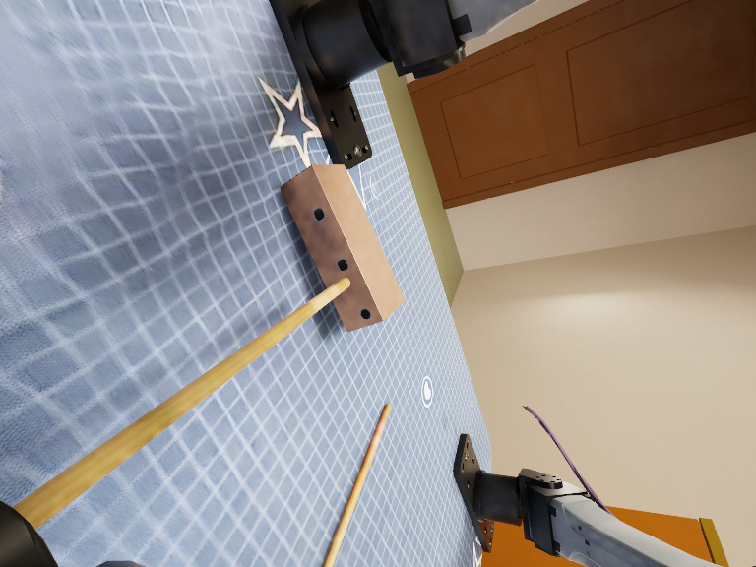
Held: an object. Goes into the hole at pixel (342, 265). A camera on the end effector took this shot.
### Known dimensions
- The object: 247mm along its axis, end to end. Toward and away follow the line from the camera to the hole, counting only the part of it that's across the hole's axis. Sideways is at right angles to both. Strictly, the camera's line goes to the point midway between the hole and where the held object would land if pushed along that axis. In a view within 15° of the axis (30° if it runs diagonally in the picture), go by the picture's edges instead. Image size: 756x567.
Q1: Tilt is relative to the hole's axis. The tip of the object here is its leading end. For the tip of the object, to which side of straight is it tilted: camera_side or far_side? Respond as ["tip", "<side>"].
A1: ["tip", "far_side"]
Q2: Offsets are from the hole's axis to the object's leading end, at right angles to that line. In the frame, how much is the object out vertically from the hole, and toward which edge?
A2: 12 mm, toward the bottom edge
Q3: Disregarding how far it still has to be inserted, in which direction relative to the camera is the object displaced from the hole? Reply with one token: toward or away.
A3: toward
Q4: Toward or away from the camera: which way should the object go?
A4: Away from the camera
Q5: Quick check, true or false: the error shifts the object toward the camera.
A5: True
